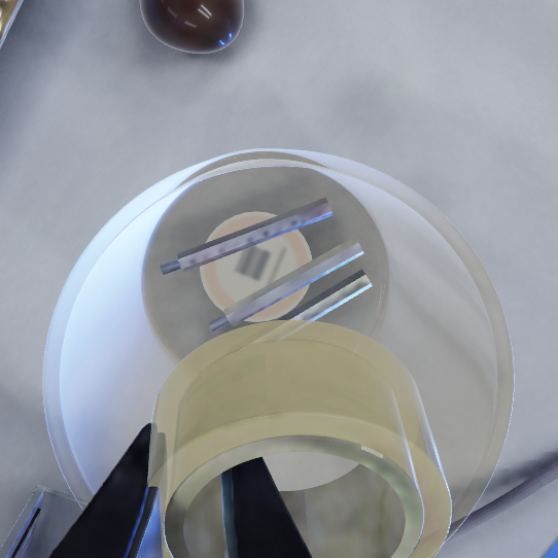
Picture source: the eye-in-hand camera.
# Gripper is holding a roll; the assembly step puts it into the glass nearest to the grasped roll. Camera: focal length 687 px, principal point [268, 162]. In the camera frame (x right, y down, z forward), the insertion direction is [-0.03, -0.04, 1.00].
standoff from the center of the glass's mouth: 10.5 mm
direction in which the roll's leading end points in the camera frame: [-0.03, -0.44, 0.90]

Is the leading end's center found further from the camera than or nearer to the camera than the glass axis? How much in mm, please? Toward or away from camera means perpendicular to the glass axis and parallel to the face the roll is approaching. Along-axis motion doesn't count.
further, 3.0 mm

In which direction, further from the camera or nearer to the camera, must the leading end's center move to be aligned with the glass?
nearer
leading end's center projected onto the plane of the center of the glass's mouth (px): [283, 399]
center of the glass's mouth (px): [280, 382]
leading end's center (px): [287, 426]
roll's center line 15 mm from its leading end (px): [293, 514]

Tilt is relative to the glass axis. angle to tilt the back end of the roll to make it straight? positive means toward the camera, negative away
+23°

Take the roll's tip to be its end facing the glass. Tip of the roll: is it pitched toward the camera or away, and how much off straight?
Toward, 23°
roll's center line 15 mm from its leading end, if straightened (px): [294, 474]
